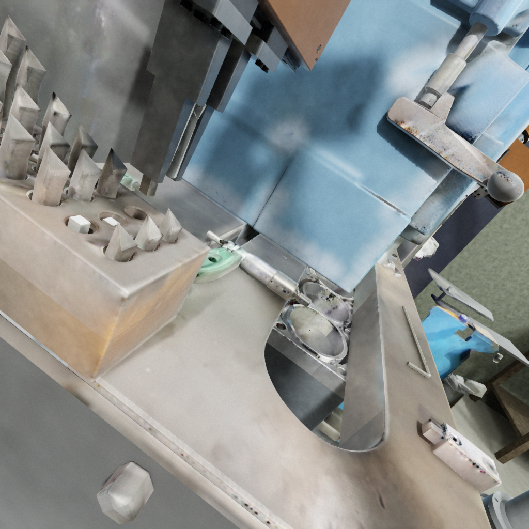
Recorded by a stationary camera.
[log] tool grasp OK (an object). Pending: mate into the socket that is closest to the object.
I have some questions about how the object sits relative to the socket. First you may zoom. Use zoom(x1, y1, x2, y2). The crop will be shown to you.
zoom(100, 150, 200, 250)
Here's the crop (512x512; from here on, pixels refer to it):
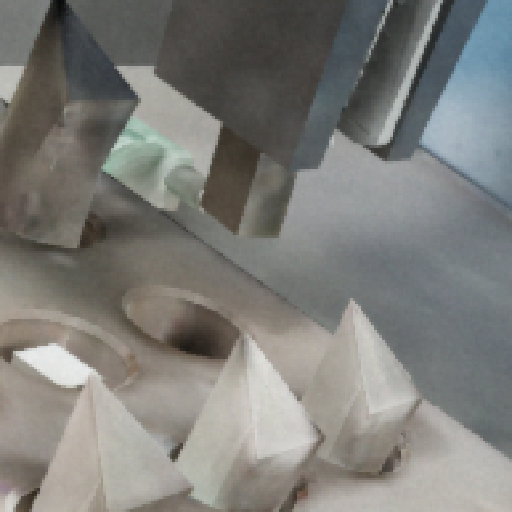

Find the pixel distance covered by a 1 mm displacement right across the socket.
10.8

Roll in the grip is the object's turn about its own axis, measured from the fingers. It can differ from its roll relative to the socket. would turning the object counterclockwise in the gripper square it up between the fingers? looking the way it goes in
yes

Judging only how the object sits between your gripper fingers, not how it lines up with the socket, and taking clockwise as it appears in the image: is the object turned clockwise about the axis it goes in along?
Yes

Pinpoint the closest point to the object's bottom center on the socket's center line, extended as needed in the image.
(227, 220)

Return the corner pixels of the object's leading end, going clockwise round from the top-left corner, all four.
(199, 206), (249, 208), (286, 237), (236, 236)

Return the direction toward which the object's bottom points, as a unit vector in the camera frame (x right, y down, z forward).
[-0.43, 0.80, 0.42]

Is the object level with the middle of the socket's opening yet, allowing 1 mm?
no

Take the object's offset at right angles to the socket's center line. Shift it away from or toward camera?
Toward

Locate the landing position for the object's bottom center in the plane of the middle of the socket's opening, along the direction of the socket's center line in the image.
(206, 321)

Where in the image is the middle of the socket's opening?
(190, 322)

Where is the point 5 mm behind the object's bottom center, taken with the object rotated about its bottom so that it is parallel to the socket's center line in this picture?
(259, 178)

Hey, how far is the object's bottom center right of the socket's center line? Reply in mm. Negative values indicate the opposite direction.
+1.4

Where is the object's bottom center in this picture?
(243, 221)

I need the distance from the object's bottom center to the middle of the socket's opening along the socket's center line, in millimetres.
12.0 mm
